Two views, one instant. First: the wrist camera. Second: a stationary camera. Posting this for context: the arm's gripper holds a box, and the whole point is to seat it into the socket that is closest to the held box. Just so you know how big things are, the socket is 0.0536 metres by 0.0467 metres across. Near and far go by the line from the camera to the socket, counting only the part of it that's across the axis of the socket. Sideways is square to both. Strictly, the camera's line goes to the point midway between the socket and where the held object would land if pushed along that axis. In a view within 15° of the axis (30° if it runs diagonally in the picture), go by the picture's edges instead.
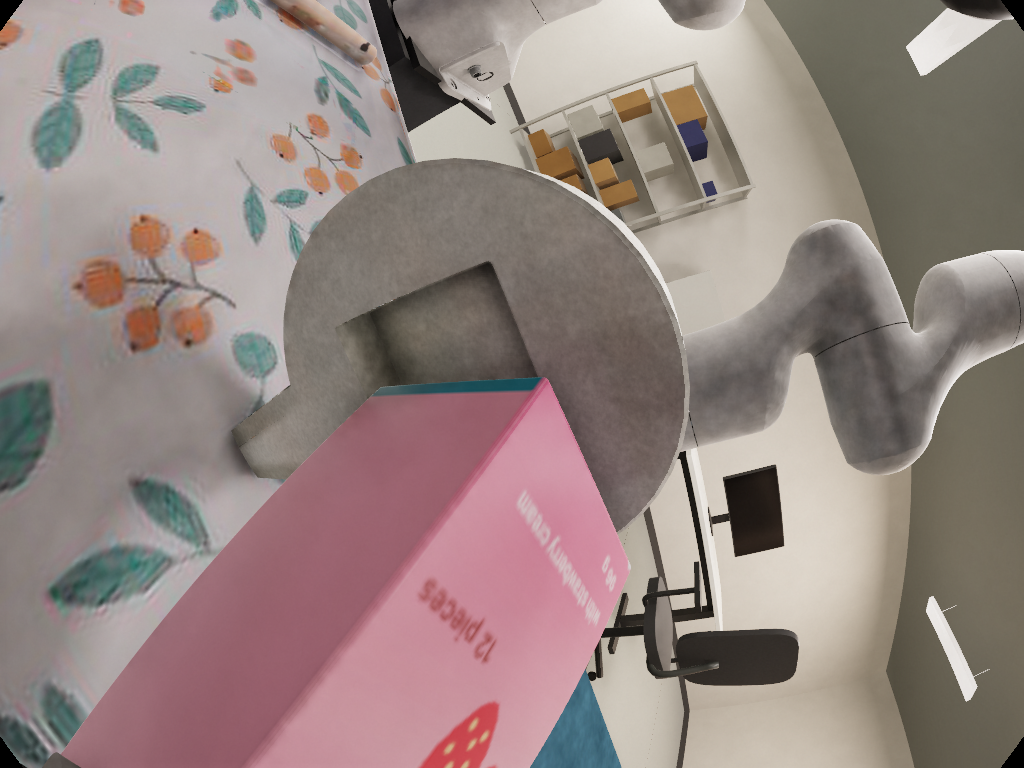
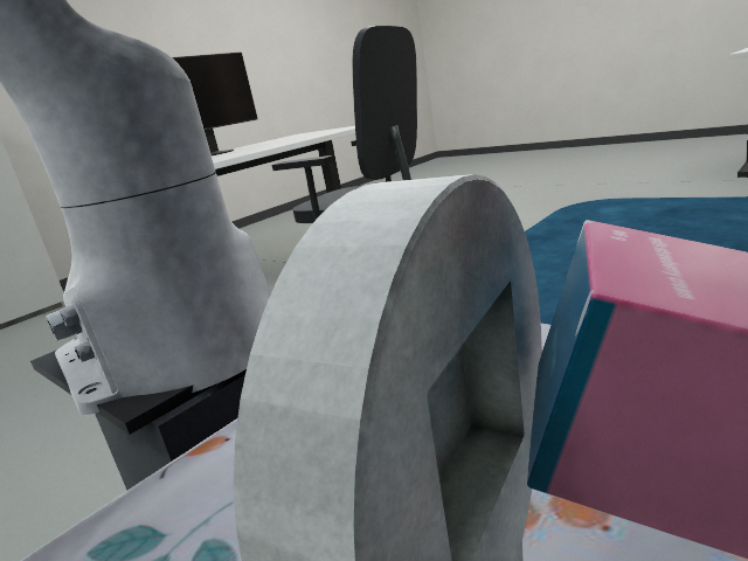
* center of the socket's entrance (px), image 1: (448, 400)
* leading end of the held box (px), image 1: (506, 478)
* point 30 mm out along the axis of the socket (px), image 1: (380, 470)
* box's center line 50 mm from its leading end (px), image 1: (358, 681)
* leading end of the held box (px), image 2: (556, 338)
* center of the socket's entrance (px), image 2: (487, 418)
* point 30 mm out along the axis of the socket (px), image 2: (635, 442)
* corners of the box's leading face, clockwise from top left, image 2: (581, 218), (589, 293), (525, 488), (537, 364)
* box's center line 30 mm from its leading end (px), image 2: (699, 375)
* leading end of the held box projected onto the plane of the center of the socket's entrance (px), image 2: (501, 334)
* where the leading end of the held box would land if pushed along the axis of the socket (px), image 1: (523, 446)

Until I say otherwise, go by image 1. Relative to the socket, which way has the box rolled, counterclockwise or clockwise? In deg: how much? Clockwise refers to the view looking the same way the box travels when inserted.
clockwise, 2°

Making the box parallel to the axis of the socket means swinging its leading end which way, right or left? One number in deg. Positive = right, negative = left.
-2

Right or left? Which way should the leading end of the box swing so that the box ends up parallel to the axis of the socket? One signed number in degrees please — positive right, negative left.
-2

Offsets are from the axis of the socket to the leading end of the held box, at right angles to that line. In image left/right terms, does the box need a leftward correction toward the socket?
Yes

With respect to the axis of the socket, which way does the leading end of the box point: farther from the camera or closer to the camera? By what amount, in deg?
closer, 20°
